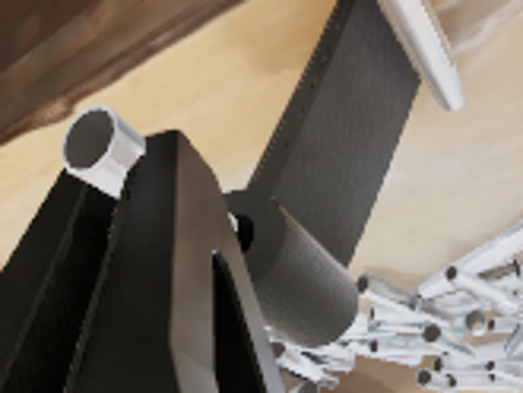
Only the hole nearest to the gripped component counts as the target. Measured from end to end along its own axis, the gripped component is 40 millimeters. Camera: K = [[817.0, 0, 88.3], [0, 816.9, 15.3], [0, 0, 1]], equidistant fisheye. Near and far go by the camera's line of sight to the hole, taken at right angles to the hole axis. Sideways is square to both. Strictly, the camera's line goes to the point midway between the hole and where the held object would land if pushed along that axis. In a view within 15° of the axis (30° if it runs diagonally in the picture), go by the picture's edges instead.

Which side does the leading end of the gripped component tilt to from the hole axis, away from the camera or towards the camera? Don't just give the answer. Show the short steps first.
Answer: Leading end at (220, 231)
30 mm back along its center line: (129, 168)
If it were straight, that would be at (110, 140)
The difference has a component of 29.8 px towards the camera
At about 5.91 px/mm, that's 29.8 / 5.91 = 5.0 mm
Its tail end leans asin(5.0 / 30) = 10° that way, so its leading end points away from the camera
Answer: Away
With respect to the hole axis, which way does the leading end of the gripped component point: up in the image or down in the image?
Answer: Up
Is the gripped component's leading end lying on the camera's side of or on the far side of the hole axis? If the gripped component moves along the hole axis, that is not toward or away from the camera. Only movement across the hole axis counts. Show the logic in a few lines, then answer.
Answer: Leading end at (220, 231), hole at (234, 237)
Gap along the axis ≈ 10.7 mm
Pushed straight in, it lands at (250, 255)
Its miss has a component of 24.4 px towards the camera
Scale that way ≈ 5.1 px/mm
Offset = 24.4 / 5.1 = 4.8 mm
Answer: Camera's side
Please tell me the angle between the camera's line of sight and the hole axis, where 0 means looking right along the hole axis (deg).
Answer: 35°
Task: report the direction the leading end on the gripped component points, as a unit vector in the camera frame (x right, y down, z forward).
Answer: [0.49, 0.47, 0.73]
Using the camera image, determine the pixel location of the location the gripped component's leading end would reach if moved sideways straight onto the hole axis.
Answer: (203, 212)
